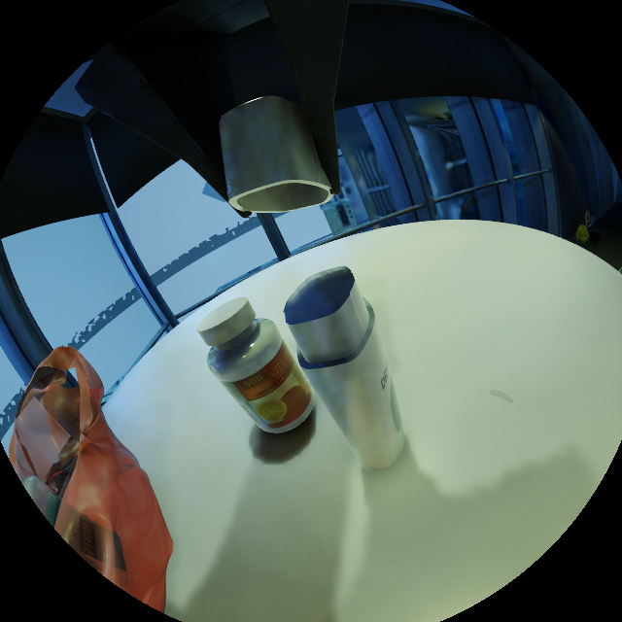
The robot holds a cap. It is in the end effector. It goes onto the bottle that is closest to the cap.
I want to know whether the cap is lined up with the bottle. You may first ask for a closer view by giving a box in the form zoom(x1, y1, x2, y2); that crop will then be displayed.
zoom(130, 70, 410, 350)
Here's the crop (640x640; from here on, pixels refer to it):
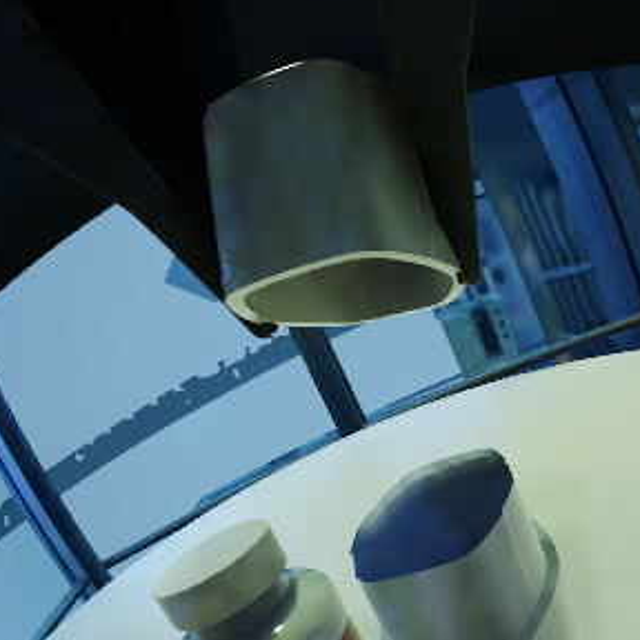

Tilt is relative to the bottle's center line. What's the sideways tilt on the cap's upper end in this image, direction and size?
Right, 12.4°

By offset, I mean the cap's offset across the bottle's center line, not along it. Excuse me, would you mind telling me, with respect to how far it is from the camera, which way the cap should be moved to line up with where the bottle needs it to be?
Nearer the camera

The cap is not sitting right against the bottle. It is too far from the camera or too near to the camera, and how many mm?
Too far from the camera, by 2.7 mm.

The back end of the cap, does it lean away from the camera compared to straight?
Yes

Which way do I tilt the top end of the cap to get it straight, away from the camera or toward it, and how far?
Toward the camera, 9.8 degrees
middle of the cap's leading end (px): (359, 298)
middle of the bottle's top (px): (433, 502)
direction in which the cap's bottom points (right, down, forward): [0.18, 0.95, 0.27]
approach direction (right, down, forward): [0.38, 0.83, 0.42]
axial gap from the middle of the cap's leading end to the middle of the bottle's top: 32.0 mm
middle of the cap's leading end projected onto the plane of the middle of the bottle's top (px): (442, 492)
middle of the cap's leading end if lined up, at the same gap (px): (347, 303)
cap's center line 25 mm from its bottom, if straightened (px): (292, 150)
